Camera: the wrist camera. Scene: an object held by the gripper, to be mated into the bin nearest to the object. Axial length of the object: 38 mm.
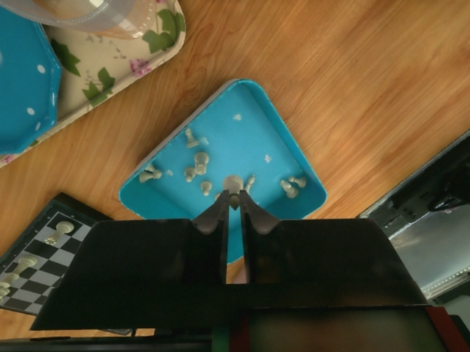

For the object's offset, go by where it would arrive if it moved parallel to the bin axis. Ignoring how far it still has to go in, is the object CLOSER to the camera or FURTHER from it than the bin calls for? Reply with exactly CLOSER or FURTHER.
CLOSER
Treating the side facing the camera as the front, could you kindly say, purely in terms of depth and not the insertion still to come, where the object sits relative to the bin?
In front of it
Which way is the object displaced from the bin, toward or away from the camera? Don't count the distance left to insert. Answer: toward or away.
toward
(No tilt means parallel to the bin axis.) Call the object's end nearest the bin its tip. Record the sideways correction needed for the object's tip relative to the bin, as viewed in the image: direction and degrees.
Left, 4.1°
